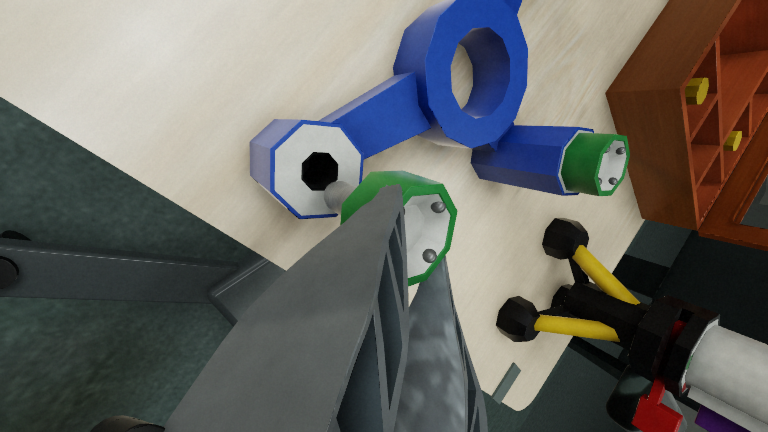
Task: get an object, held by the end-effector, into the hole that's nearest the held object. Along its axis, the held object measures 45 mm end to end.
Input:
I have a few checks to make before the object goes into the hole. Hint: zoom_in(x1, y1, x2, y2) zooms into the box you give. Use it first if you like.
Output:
zoom_in(270, 140, 390, 260)
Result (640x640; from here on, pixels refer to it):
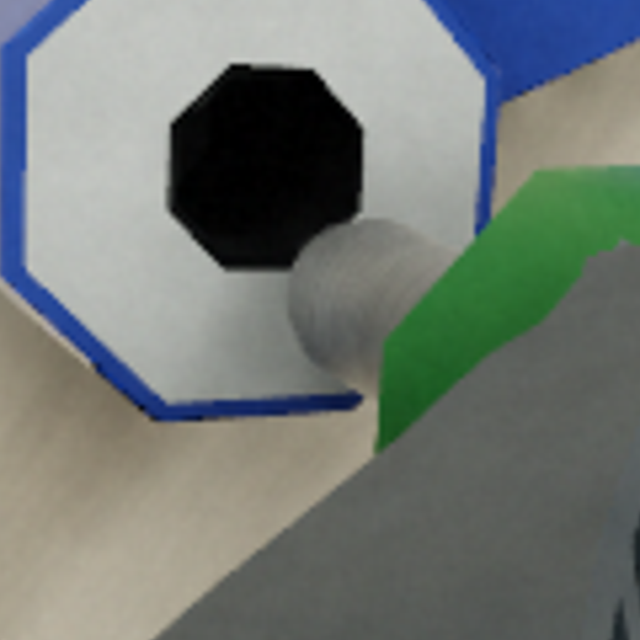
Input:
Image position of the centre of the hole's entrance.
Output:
(267, 169)
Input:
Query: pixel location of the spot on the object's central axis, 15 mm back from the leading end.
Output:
(466, 351)
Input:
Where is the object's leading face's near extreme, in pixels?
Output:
(285, 263)
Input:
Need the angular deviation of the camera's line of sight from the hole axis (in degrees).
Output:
22 degrees
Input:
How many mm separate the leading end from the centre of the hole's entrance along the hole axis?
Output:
4.8 mm
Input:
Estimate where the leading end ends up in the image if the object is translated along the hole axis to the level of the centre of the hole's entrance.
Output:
(318, 275)
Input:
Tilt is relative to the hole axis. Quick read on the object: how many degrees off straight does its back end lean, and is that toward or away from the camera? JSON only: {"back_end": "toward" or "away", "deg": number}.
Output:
{"back_end": "away", "deg": 9}
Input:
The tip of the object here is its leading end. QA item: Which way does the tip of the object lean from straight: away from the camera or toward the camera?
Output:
The tip leans 9° toward the camera.
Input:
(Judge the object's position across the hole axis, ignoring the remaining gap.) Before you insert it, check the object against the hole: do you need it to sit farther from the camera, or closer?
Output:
Closer
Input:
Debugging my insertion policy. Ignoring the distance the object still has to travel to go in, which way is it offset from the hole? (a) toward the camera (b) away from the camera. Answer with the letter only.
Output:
b
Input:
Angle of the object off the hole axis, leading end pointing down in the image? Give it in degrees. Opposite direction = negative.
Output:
-1
